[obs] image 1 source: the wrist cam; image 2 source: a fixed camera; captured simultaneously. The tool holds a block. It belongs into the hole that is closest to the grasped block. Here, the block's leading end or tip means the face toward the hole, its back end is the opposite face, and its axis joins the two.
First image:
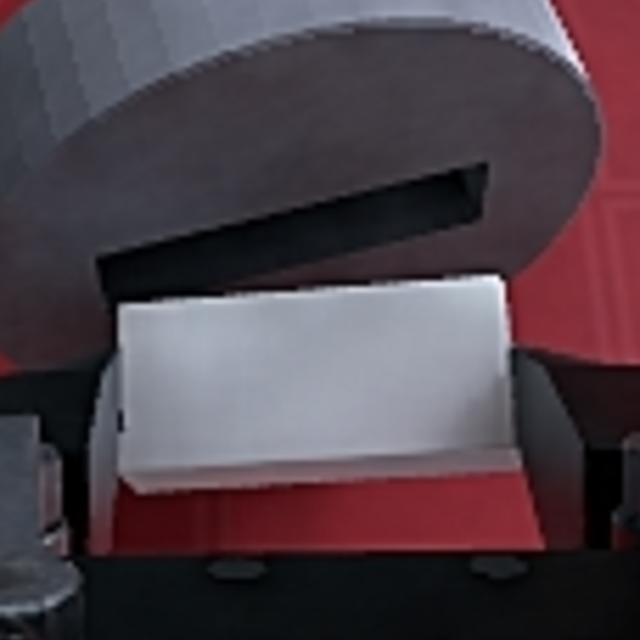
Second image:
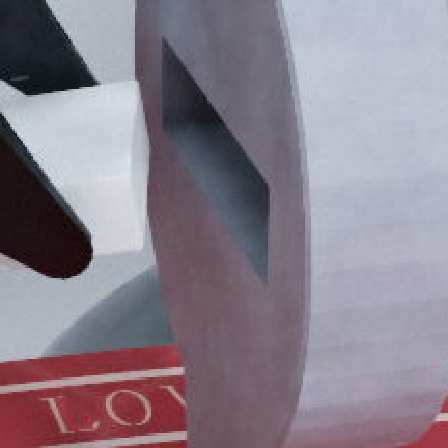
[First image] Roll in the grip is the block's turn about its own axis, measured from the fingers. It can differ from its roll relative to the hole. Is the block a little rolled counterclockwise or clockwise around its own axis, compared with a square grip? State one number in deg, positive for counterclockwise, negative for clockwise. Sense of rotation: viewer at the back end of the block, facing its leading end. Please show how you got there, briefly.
Across its leading end, its midline runs from x=126, y=316 to x=504, y=288
Square in the fingers, that would run from x=121, y=305 to x=503, y=299
So it's rolled about 10° counterclockwise
Answer: +10
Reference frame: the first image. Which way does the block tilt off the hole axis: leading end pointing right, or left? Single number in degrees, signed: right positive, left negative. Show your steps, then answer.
Leading end at x=312, y=302
20 mm back along its center line: x=317, y=452
If it were straight, that would be at x=357, y=437
The difference has a component of 43.5 px left
At about 7.98 px/mm, that's 43.5 / 7.98 = 5.5 mm
Its back end leans asin(5.5 / 20) = 16° that way, so its leading end points right
Answer: +16
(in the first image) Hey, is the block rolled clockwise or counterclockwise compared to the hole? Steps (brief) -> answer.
Across its leading end, its midline runs from x=126, y=316 to x=504, y=288
Matched to the hole, that would run from x=121, y=305 to x=503, y=299
So it's rolled about 10° counterclockwise
Answer: Counterclockwise
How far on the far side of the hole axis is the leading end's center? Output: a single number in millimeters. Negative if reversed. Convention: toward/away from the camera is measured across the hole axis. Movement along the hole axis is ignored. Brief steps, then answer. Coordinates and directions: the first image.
The first image: leading end at x=312, y=302, hole at x=295, y=238
The second image: leading end at x=140, y=160, hole at x=212, y=156
Let g be the gap along the axis, d the offset away from the first image's camera, and s the offset to the right in the first image
s ≈ -0.7 mm
In the first image it looks 8.7 mm out along the axis: 0.86 g + 0.51 d = 8.7
In the second image it looks -0.4 mm across the axis (down is positive): 0.96 d + 0.27 s = -0.4
Solving: g = 10.2 mm, d = -0.2 mm
Answer: -0.2
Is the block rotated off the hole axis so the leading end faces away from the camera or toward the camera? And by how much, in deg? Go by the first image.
Toward, 8°
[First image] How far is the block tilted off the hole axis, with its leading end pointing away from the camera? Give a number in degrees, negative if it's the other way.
-8
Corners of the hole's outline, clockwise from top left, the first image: x=94, y=257, x=490, y=160, x=481, y=220, x=105, y=313
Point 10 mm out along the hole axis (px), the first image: x=316, y=300
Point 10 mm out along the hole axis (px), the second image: x=143, y=163
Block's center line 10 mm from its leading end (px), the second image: x=70, y=172
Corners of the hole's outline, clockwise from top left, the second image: x=162, y=34, x=269, y=186, x=267, y=288, x=161, y=128
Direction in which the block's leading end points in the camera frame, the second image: [0.99, -0.15, -0.07]
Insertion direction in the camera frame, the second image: [0.96, -0.13, 0.24]
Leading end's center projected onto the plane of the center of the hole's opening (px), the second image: x=211, y=153
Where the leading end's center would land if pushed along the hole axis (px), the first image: x=290, y=238
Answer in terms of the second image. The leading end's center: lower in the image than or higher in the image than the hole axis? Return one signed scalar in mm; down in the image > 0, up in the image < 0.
-0.4
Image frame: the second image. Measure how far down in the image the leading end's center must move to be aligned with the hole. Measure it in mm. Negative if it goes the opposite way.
+0.4
